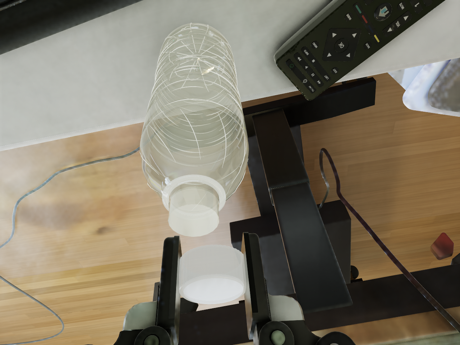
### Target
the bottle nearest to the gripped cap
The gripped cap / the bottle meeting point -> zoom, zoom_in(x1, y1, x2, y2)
zoom_in(140, 190, 280, 330)
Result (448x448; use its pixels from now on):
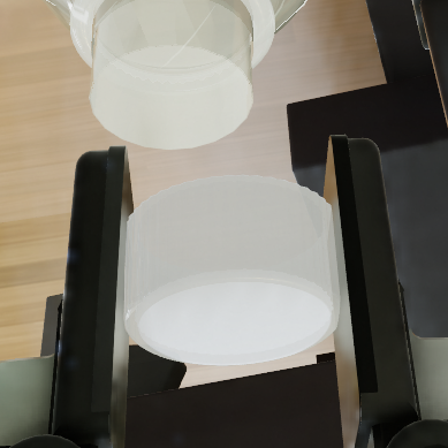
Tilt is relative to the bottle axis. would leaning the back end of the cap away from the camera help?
no
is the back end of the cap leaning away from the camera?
yes
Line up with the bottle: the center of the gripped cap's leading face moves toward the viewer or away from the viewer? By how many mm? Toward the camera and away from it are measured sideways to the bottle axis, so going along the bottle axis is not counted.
toward, 4.9 mm
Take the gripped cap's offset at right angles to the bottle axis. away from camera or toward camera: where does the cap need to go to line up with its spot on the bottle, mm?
toward camera, 4.9 mm
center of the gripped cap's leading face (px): (231, 229)
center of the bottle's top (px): (171, 100)
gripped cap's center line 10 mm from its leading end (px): (233, 299)
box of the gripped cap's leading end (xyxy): [124, 173, 336, 278]
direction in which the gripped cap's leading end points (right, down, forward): [-0.07, -0.73, 0.68]
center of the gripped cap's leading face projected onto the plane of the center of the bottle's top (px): (228, 120)
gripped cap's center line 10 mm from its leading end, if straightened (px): (233, 296)
